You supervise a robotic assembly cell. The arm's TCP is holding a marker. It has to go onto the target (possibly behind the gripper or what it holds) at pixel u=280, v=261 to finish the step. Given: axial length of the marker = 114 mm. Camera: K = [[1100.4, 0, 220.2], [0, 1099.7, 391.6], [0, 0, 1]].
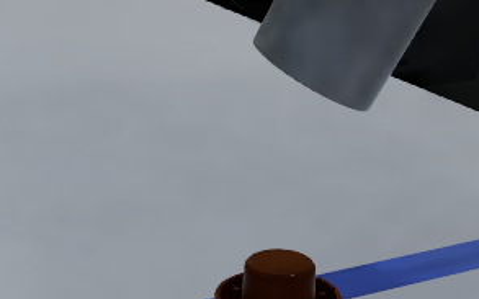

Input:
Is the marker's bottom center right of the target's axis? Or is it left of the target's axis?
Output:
right
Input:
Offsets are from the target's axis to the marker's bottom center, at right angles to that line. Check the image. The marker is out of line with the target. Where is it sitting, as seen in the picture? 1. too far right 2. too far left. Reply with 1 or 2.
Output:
1
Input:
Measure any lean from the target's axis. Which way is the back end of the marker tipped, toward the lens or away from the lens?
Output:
Away from the lens
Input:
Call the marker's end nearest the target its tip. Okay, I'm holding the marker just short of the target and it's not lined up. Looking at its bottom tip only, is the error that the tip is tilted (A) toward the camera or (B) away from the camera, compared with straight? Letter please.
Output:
A
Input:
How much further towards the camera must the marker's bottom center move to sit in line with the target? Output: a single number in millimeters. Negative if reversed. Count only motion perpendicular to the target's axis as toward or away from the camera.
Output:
2.3
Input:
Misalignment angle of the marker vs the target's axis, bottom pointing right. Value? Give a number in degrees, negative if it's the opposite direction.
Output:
-27
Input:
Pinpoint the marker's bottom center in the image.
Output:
(310, 75)
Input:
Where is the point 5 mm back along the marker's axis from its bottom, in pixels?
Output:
(330, 41)
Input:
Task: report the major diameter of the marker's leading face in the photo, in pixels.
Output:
135 px
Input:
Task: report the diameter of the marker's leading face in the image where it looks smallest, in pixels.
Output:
24 px
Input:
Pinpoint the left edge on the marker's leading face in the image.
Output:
(251, 41)
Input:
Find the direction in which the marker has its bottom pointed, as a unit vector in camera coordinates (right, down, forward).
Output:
[-0.48, 0.77, 0.43]
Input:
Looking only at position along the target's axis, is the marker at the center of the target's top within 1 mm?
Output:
no
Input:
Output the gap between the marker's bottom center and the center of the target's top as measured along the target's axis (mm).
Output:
25.2 mm
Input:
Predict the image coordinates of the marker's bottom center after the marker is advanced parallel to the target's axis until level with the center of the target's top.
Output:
(299, 255)
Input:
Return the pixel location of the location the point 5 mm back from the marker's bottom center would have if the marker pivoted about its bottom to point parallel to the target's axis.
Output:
(313, 36)
